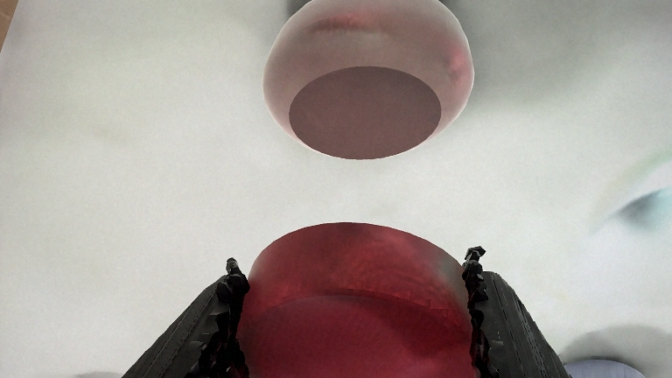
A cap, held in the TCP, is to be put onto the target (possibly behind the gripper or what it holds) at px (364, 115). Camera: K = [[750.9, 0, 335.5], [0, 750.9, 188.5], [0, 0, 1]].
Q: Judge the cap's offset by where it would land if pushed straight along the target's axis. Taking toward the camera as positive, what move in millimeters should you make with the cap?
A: 9.1 mm
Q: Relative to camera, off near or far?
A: Far
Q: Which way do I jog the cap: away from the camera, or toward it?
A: toward
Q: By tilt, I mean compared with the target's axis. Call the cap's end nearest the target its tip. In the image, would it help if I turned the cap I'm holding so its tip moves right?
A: No
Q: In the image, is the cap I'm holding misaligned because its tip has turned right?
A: Yes
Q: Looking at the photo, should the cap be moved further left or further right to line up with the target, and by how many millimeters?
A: Further left, 0.6 mm
